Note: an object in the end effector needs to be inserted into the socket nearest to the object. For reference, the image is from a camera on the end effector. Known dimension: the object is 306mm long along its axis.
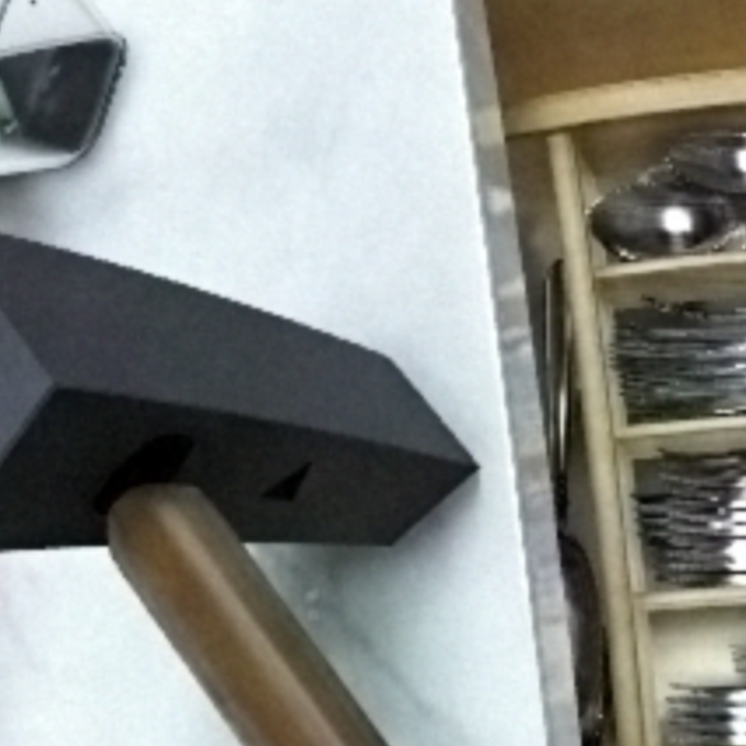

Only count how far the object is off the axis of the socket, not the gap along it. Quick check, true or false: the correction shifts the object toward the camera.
True

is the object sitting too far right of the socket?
no

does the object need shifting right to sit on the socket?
yes
